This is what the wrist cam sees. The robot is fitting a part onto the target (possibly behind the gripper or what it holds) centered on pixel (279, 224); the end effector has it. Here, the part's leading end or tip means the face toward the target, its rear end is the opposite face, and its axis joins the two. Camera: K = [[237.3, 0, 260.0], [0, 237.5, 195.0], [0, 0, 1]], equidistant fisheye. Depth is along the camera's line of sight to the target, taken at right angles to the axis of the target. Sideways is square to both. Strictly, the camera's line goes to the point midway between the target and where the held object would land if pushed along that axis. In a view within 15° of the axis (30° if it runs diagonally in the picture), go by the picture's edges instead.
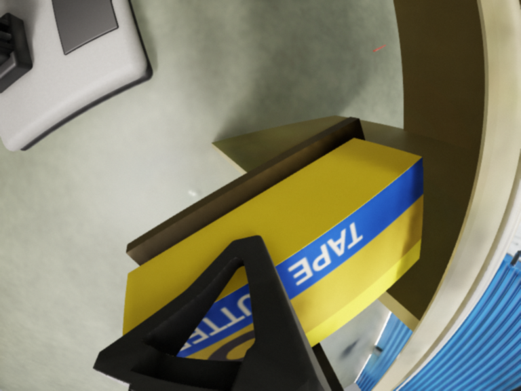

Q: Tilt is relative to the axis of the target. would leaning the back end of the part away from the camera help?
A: yes
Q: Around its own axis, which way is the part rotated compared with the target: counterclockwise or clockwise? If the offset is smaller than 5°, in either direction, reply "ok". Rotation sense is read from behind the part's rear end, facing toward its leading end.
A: ok
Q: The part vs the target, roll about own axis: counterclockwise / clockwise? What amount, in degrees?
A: Counterclockwise, 1°
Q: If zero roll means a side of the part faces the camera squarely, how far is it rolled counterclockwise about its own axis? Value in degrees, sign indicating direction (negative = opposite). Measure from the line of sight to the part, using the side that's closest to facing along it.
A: -7
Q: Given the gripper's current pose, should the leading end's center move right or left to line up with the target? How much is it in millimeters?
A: Right, 15.1 mm
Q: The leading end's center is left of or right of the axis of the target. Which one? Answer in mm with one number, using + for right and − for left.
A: -15.1
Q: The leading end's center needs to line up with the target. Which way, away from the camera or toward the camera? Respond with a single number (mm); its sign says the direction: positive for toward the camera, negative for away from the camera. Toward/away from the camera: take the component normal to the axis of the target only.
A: 4.6
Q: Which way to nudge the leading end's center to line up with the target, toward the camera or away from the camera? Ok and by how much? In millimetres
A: Toward, 4.6 mm
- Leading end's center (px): (271, 250)
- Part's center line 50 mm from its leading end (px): (310, 299)
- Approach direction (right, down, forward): [-0.38, -0.37, 0.85]
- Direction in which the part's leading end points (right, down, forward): [-0.37, -0.35, 0.86]
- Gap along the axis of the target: 10.3 mm
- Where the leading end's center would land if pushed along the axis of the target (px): (265, 242)
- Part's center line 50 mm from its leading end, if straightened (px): (311, 301)
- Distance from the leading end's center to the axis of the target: 15.8 mm
